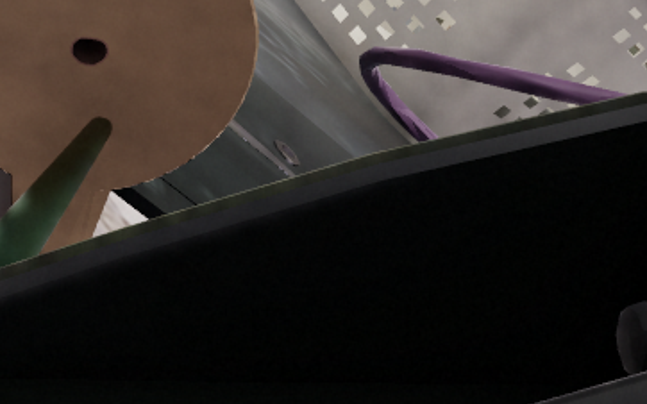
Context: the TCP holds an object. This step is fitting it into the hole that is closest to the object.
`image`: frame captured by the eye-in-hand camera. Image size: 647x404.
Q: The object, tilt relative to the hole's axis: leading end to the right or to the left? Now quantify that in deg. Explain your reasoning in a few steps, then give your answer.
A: Leading end at (103, 123)
30 mm back along its center line: (37, 218)
If it were straight, that would be at (116, 267)
The difference has a component of 74.1 px to the left
At about 9.69 px/mm, that's 74.1 / 9.69 = 7.6 mm
Its back end leans asin(7.6 / 30) = 15° that way, so its leading end points to the right
So: Right, 15°

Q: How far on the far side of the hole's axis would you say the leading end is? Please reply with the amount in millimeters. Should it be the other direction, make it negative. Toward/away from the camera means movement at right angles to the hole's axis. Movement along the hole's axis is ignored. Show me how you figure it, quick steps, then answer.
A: Leading end at (103, 123), hole at (89, 51)
Gap along the axis ≈ 15.3 mm
Pushed straight in, it lands at (98, 68)
Its miss has a component of 17.7 px further from the camera
Scale that way ≈ 6.47 px/mm
Offset = 17.7 / 6.47 = 2.7 mm
So: 2.7

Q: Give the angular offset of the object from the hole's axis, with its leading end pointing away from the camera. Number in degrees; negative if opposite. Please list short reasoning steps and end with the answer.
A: Leading end at (103, 123)
30 mm back along its center line: (37, 218)
If it were straight, that would be at (116, 267)
The difference has a component of 45.5 px nearer to the camera
At about 8.0 px/mm, that's 45.5 / 8.0 = 5.7 mm
Its back end leans asin(5.7 / 30) = 11° that way, so its leading end points further from the camera
So: 11

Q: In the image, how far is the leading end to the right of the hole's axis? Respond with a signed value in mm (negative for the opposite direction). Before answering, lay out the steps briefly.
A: Leading end at (103, 123), hole at (89, 51)
Gap along the axis ≈ 15.3 mm
Pushed straight in, it lands at (98, 68)
Its miss has a component of 7.4 px to the right
Scale that way ≈ 7.26 px/mm
Offset = 7.4 / 7.26 = 1.0 mm
So: 1.0
